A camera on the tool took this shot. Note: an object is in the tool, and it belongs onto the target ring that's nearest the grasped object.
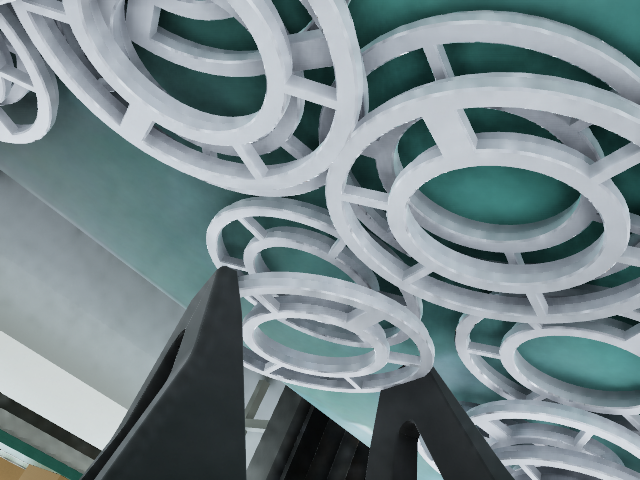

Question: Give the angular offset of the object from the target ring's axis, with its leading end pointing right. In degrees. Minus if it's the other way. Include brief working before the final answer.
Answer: Leading end at [317, 330]
10 mm back along its center line: [308, 371]
If it were straight, that would be at [299, 368]
The difference has a component of 9.7 px right
At about 4.62 px/mm, that's 9.7 / 4.62 = 2.1 mm
Its rear end leans asin(2.1 / 10) = 12° that way, so its leading end points left
Final answer: -12

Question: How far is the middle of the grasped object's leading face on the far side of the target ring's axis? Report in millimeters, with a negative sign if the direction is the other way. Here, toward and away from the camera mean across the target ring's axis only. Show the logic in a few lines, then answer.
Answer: Leading end at [317, 330], target ring at [308, 286]
Gap along the axis ≈ 7.5 mm
Pushed straight on, it lands at [329, 302]
Its miss has a component of 6.2 px away from the camera
Scale that way ≈ 1.97 px/mm
Offset = 6.2 / 1.97 = 3.1 mm
Final answer: 3.1
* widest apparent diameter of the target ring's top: 233 px
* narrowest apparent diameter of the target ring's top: 108 px
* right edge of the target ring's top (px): [413, 336]
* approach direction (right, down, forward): [0.38, -0.76, 0.53]
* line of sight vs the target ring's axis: 63 degrees
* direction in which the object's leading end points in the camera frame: [0.17, -0.82, 0.55]
